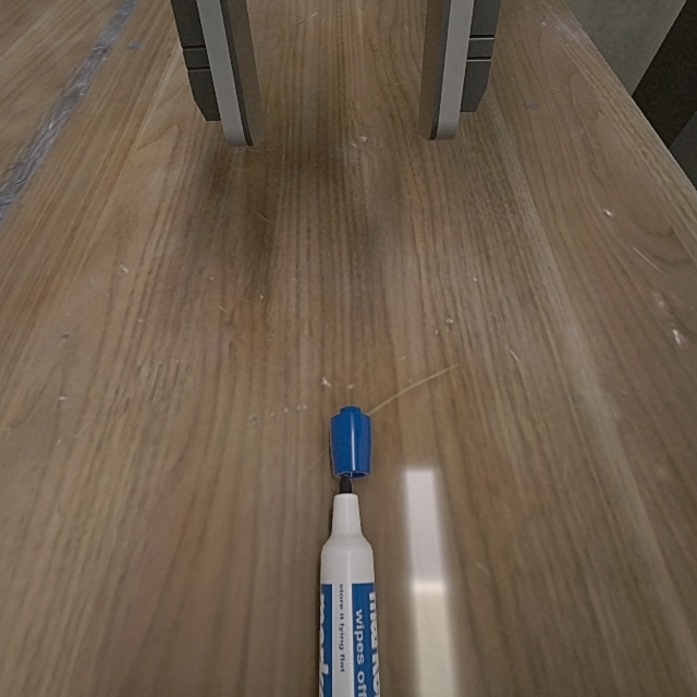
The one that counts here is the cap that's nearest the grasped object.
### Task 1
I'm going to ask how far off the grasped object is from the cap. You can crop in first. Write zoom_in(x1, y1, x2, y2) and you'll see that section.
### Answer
zoom_in(260, 410, 410, 560)
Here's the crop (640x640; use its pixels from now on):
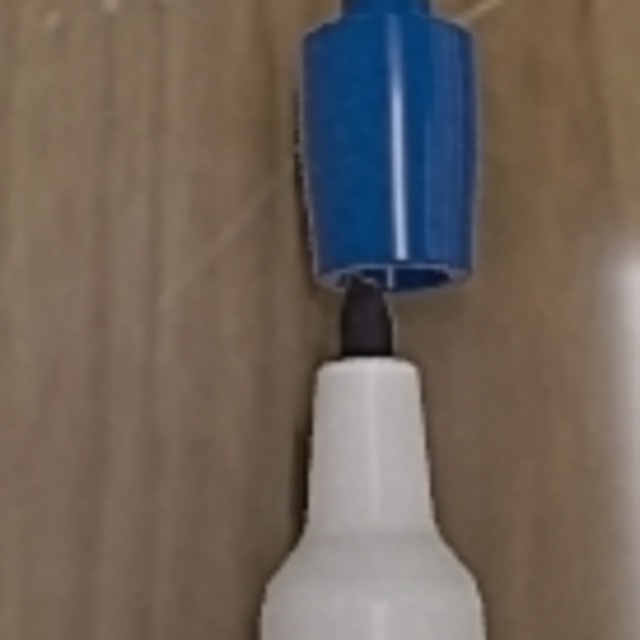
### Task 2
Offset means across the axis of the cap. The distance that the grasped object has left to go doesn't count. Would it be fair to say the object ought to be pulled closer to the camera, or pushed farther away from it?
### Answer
pushed
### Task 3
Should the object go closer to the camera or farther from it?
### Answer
Farther
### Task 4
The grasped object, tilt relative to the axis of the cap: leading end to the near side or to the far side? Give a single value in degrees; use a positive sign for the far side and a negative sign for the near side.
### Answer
0
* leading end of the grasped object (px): (359, 267)
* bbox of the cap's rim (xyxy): [339, 267, 450, 291]
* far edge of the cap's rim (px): (393, 291)
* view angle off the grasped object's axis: 78 degrees
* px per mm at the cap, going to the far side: 2.2
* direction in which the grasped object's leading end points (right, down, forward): [-0.02, -0.87, 0.50]
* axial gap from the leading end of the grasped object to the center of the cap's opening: 0.8 mm
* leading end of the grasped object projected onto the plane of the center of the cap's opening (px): (359, 258)
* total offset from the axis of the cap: 9.9 mm
